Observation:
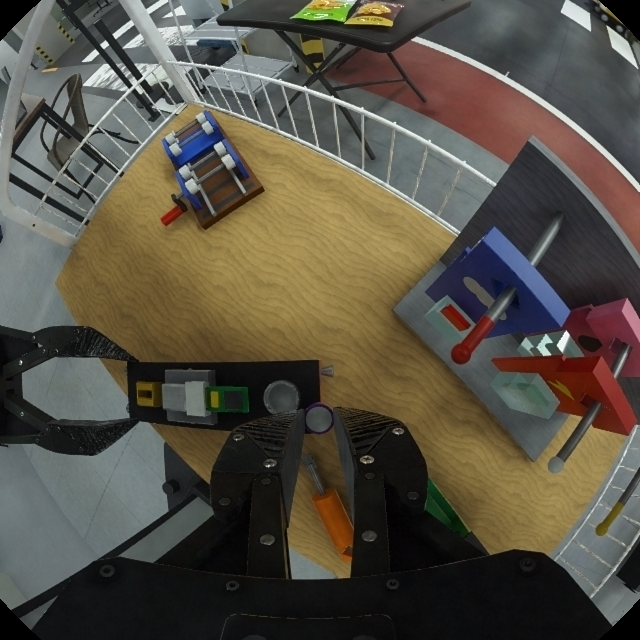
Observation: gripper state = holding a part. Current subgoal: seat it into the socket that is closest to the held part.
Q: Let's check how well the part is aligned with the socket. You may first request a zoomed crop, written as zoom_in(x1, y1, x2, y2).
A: zoom_in(220, 310, 410, 500)
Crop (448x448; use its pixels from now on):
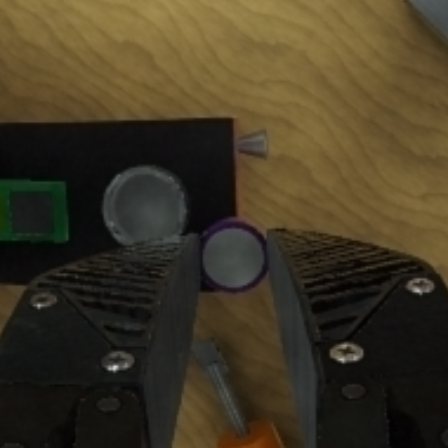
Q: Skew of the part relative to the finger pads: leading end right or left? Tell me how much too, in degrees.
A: 0°
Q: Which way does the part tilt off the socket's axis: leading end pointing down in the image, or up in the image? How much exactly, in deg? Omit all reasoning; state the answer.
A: 3° down
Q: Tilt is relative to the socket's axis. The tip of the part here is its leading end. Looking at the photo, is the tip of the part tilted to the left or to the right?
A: To the left.
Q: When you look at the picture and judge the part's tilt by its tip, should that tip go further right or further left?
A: The tip should go further right.
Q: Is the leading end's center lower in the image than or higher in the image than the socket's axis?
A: lower
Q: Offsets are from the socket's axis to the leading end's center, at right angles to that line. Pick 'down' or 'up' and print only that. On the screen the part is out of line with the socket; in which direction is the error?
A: down
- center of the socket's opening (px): (143, 209)
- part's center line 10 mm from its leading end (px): (233, 257)
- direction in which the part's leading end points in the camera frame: [0.01, 0.19, 0.98]
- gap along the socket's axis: 4 mm
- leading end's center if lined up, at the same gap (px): (140, 211)
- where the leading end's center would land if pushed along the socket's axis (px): (235, 249)
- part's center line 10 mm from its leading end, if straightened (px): (228, 259)
